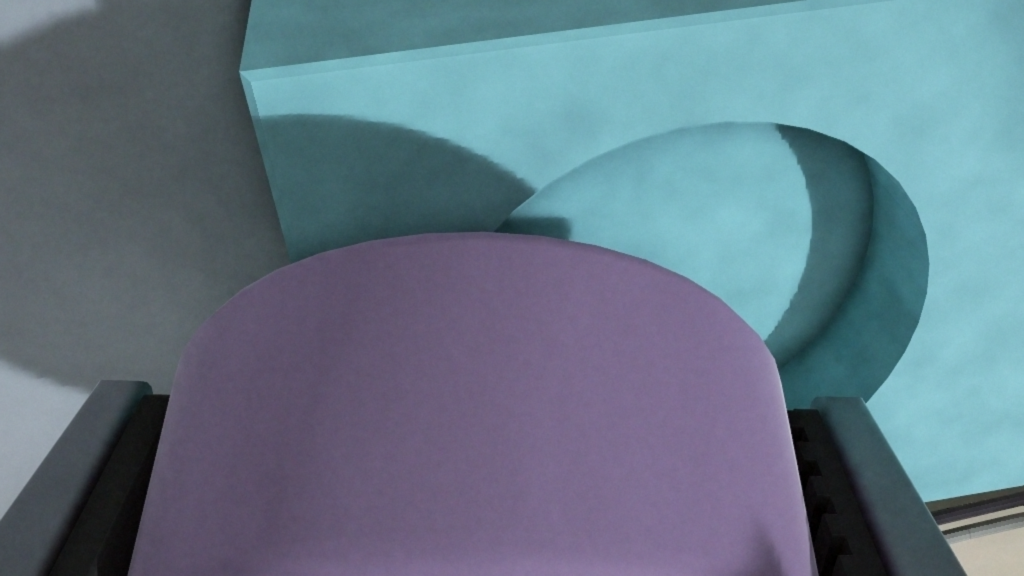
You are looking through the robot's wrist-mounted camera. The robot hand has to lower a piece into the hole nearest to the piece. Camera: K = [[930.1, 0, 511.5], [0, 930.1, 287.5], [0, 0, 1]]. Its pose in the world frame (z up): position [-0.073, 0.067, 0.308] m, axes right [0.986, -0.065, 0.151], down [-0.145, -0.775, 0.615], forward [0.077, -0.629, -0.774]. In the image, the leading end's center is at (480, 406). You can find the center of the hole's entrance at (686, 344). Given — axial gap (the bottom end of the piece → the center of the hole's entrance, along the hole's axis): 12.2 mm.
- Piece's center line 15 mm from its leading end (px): (478, 559)
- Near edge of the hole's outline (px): (641, 137)
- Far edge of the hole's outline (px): (717, 491)
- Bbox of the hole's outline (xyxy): [438, 121, 927, 505]
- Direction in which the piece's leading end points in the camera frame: [0.00, -0.82, 0.58]
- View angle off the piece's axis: 62°
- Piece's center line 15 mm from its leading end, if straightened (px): (503, 533)
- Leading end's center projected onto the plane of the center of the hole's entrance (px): (466, 324)

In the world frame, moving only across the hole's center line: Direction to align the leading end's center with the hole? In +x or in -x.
+x

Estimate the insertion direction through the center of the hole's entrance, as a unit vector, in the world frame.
[0.00, 0.00, -1.00]

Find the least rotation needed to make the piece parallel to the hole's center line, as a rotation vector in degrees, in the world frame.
[-16, 9, 0]

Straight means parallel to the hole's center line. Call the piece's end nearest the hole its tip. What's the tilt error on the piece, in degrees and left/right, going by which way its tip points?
12° right

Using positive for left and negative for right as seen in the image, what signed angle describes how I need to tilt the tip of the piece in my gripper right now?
12°

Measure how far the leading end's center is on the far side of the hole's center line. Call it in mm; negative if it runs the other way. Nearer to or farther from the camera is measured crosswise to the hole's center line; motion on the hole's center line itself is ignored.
-12.8

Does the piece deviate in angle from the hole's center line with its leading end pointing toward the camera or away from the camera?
Toward

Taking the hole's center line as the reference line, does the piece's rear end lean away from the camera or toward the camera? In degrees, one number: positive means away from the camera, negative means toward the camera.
14
